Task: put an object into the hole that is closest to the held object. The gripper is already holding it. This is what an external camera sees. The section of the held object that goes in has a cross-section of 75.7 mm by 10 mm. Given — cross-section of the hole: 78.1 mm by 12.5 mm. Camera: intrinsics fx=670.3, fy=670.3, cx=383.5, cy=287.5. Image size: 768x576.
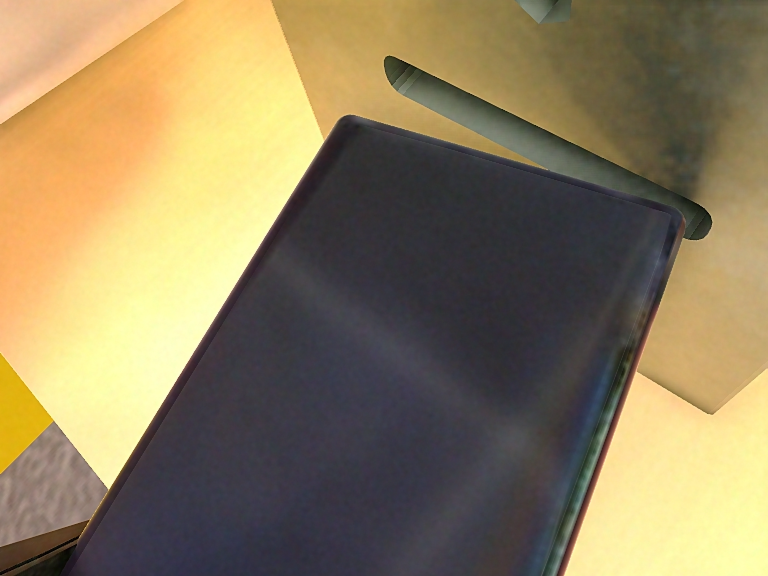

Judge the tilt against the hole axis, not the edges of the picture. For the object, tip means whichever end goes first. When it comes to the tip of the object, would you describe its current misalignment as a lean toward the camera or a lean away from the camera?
Away

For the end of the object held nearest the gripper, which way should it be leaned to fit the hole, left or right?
left

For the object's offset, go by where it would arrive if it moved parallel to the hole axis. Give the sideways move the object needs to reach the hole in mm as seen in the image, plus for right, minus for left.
+1.9 mm

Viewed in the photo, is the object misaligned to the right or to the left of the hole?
Left

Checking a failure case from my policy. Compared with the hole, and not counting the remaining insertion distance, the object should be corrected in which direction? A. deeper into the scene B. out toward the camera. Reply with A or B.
B

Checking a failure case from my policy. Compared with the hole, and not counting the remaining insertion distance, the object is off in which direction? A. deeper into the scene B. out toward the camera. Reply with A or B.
A
